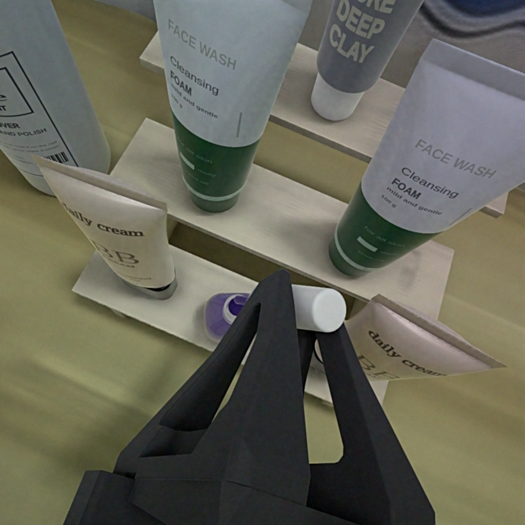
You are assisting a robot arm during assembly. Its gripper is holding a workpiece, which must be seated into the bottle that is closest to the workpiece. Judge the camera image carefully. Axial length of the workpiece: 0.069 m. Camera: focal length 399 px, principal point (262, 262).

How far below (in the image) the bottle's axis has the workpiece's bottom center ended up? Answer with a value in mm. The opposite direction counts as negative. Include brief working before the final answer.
Bottom at (236, 299), bottle at (237, 306)
Gap along the axis ≈ 2.7 mm
Pushed straight in, it lands at (236, 300)
Its miss has a component of 5.7 px up in the image
Scale that way ≈ 2.07 px/mm
Offset = 5.7 / 2.07 = 2.8 mm
So: -2.8
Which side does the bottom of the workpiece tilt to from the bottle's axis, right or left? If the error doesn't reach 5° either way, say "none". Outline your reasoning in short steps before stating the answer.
Bottom at (236, 299)
50 mm back along its center line: (297, 306)
If it were straight, that would be at (246, 267)
The difference has a component of 53.4 px right
At about 2.77 px/mm, that's 53.4 / 2.77 = 19.3 mm
Its top leans asin(19.3 / 50) = 23° that way, so its bottom points left
So: Left
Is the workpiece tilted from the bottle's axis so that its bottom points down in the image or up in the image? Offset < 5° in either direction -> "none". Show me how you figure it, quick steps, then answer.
Bottom at (236, 299)
50 mm back along its center line: (297, 306)
If it were straight, that would be at (246, 267)
The difference has a component of 33.1 px down in the image
At about 2.72 px/mm, that's 33.1 / 2.72 = 12.2 mm
Its top leans asin(12.2 / 50) = 14° that way, so its bottom points up in the image
So: Up
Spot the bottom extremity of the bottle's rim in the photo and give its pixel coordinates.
(237, 315)
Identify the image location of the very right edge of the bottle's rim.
(247, 306)
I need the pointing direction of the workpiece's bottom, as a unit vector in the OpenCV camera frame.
[-0.50, 0.03, 0.87]
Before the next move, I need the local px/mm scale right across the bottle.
2.1
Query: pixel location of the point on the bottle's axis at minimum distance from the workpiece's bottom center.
(238, 305)
